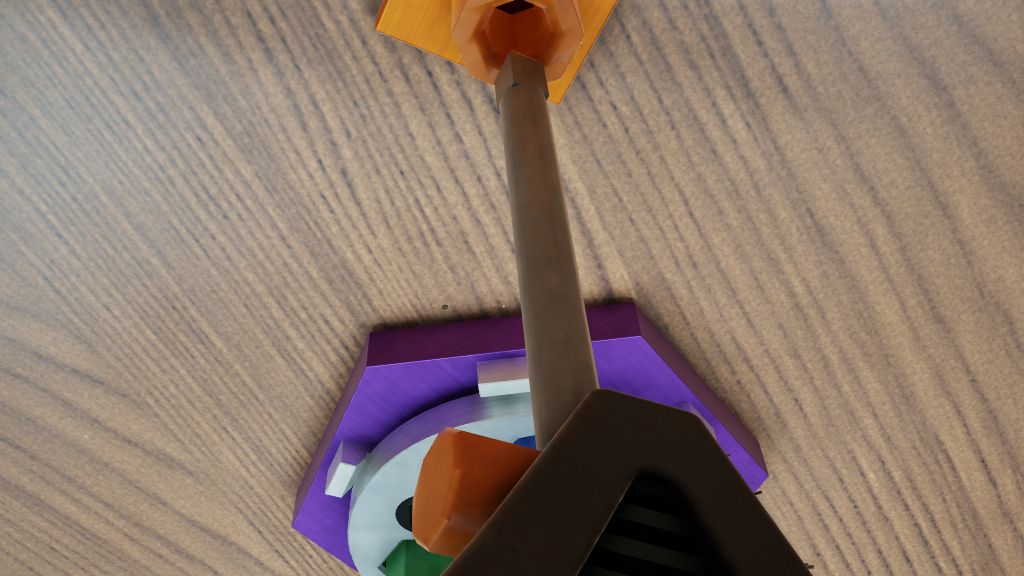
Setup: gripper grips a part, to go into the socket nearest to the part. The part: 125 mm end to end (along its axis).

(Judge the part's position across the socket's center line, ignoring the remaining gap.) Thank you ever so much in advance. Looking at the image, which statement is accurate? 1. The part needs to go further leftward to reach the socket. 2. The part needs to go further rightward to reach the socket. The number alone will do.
2
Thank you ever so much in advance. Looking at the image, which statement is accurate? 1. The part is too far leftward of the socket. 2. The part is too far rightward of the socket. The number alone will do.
1
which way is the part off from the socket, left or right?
left
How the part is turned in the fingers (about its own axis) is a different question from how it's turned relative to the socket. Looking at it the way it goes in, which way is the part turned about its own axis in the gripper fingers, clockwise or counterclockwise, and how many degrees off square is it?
9° clockwise
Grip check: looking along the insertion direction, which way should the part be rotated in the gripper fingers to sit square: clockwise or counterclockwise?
Counterclockwise
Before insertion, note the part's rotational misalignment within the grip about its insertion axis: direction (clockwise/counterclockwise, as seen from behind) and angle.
Clockwise, 9°
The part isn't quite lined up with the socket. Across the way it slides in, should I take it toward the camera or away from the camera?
toward
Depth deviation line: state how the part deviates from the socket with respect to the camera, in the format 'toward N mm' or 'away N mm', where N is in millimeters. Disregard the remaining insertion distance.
away 6 mm
